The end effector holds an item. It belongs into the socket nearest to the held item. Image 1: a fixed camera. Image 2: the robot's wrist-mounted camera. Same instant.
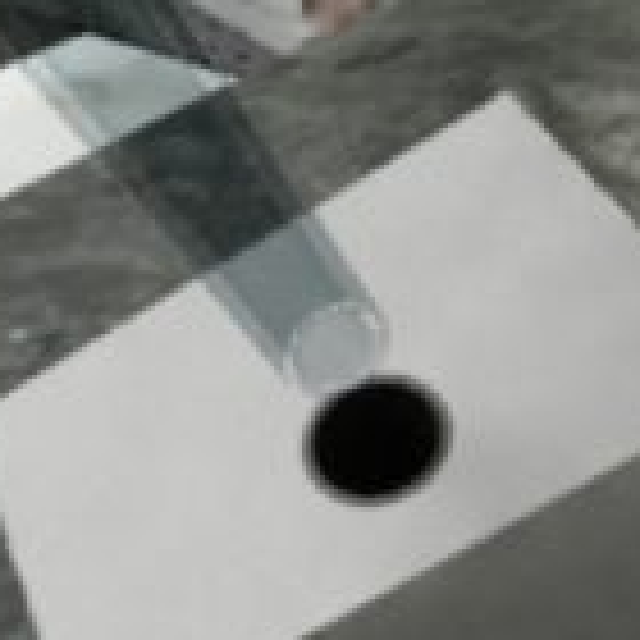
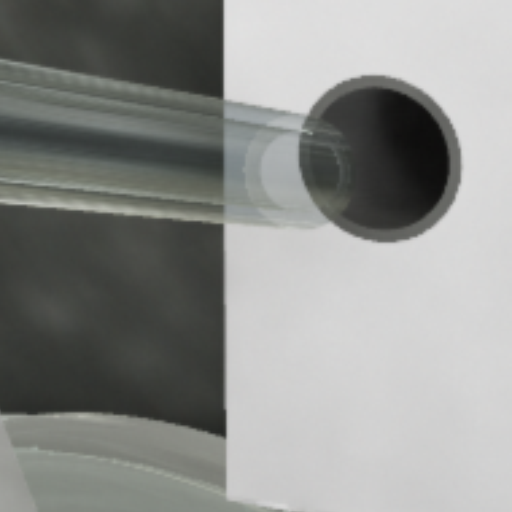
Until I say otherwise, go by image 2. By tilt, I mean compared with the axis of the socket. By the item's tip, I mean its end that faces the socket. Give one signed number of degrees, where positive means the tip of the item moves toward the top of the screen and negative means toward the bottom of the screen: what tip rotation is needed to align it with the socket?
6
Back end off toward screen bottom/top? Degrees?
Toward screen top, 6°
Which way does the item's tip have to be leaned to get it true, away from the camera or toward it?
Toward
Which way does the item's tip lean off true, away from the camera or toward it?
Away
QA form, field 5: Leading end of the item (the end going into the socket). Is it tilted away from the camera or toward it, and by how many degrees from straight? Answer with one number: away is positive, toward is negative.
3°
